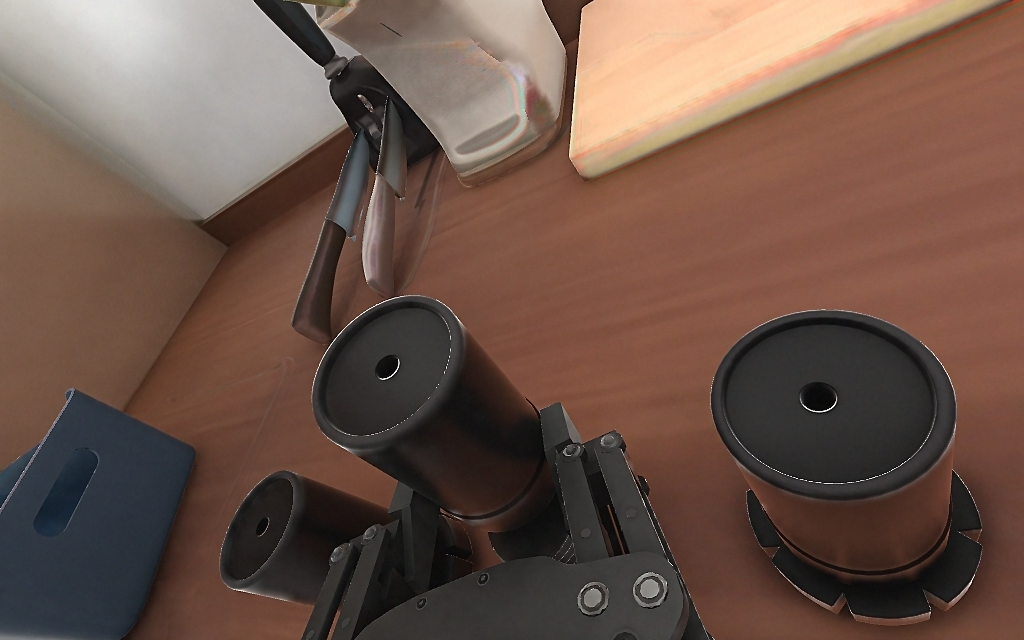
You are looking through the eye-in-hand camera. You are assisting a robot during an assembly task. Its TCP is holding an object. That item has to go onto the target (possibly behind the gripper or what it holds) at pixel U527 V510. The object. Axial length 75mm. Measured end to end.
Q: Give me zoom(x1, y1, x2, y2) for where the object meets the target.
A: zoom(250, 200, 690, 640)
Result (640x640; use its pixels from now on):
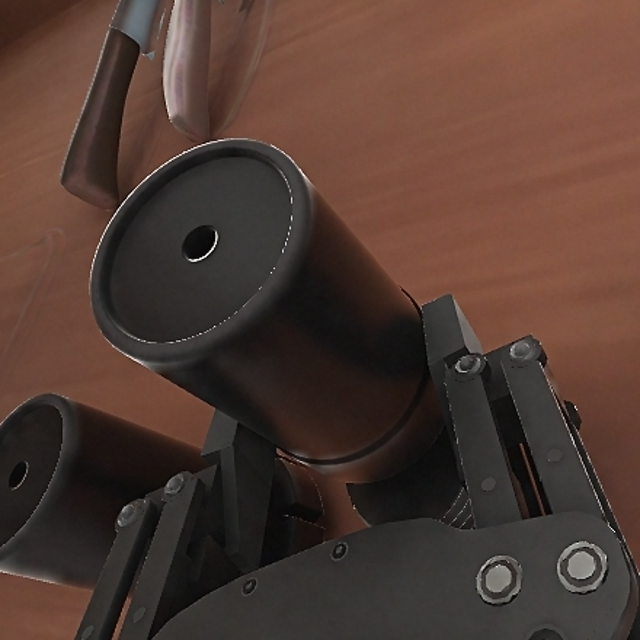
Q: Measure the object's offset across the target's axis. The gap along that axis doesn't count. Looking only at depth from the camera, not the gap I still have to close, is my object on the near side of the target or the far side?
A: It's on the far side.
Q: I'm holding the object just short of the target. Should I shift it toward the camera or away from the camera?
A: I should shift it toward the camera.
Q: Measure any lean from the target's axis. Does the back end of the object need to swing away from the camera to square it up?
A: Yes
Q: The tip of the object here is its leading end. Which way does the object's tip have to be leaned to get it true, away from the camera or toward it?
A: Toward
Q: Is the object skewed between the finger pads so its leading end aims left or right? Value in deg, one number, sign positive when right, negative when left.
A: -2
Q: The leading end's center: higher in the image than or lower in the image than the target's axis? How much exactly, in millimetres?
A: Higher, 8.6 mm
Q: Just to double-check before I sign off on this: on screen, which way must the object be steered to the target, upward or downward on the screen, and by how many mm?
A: Downward, 8.6 mm
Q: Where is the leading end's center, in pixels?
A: (368, 387)
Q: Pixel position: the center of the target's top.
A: (403, 452)
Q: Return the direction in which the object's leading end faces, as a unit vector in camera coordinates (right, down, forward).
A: [0.36, 0.55, 0.75]
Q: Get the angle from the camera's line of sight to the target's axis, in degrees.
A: 35°
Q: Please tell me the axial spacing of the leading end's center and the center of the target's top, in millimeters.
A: 10.7 mm
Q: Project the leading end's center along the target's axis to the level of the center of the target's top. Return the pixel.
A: (391, 402)
